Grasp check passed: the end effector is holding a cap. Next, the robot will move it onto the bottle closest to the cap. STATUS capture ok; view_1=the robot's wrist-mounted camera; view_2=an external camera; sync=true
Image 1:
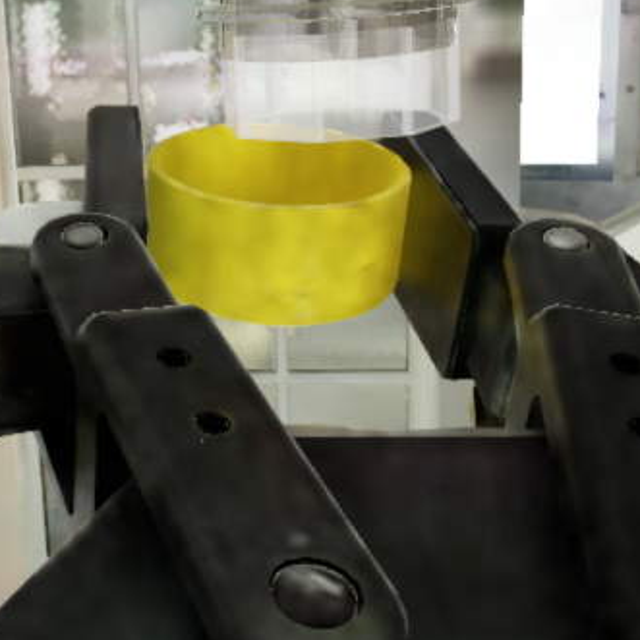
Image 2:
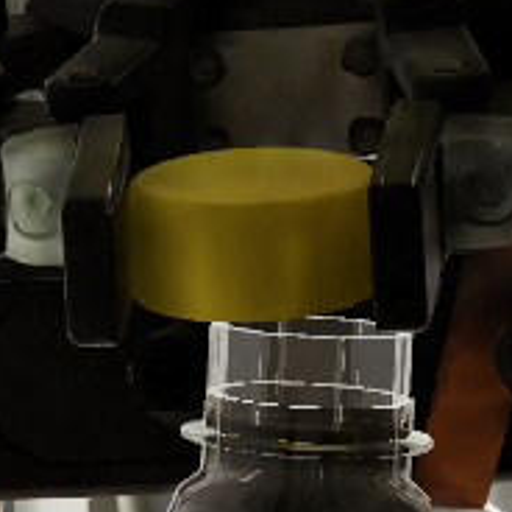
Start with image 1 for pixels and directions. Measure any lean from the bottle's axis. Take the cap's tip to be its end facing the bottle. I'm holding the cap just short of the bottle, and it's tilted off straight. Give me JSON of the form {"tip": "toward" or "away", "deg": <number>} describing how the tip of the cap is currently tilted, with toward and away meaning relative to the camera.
{"tip": "toward", "deg": 9}

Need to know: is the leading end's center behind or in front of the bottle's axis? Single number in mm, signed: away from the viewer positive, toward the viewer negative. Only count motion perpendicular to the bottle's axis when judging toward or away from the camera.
2

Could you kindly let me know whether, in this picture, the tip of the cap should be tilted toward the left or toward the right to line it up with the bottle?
The tip should be tilted toward the left.
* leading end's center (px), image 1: (276, 161)
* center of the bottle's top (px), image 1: (338, 124)
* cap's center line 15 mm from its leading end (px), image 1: (268, 264)
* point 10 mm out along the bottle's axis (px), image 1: (339, 200)
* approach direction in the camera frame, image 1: [-0.07, -0.97, -0.22]
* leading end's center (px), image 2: (258, 289)
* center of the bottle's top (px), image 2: (312, 325)
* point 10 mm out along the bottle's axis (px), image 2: (315, 253)
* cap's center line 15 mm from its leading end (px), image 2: (252, 183)
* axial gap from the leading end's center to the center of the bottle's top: 5 mm
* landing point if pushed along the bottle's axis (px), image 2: (256, 325)
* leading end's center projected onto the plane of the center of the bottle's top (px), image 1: (275, 124)

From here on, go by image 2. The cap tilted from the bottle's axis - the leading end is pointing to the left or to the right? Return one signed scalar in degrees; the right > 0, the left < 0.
5

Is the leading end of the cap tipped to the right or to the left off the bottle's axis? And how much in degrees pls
right, 5°
